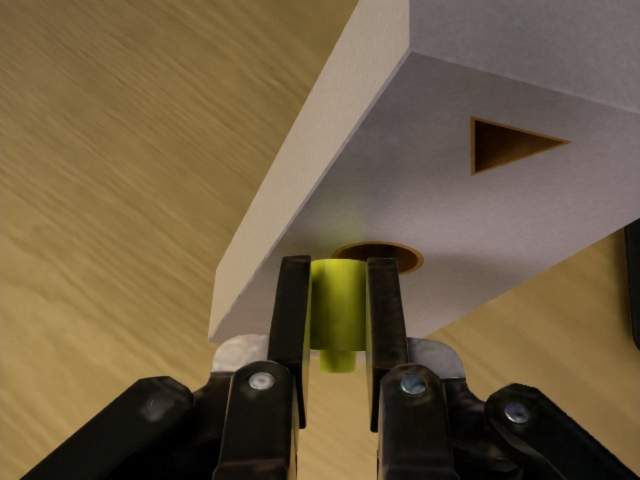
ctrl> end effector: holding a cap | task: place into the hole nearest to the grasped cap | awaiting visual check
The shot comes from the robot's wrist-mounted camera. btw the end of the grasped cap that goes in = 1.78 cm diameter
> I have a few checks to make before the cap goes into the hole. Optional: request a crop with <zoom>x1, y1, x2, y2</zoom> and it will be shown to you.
<zoom>220, 140, 500, 420</zoom>
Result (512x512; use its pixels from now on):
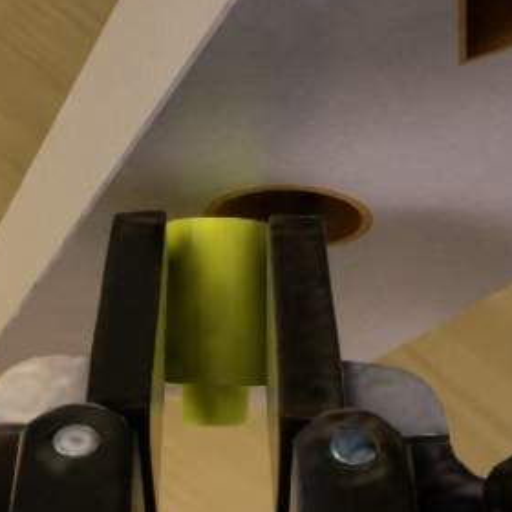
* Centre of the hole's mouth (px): (287, 219)
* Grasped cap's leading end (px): (219, 225)
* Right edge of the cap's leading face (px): (271, 225)
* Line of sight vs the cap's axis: 82°
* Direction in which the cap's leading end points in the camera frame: [0.02, -0.98, 0.17]
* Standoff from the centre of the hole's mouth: 4 mm
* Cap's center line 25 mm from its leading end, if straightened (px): (211, 398)
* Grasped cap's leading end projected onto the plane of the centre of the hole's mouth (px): (220, 197)

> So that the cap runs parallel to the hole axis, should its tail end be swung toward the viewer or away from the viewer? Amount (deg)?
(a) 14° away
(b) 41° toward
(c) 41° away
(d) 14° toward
d

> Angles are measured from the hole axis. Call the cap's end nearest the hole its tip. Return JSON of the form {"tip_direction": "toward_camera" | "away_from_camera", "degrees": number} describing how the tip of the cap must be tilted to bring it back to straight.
{"tip_direction": "away_from_camera", "degrees": 14}

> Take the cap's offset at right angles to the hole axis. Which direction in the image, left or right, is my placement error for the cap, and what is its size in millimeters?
Left, 10 mm

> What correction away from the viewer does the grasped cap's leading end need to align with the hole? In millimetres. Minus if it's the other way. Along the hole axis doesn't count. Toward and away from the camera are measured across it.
7
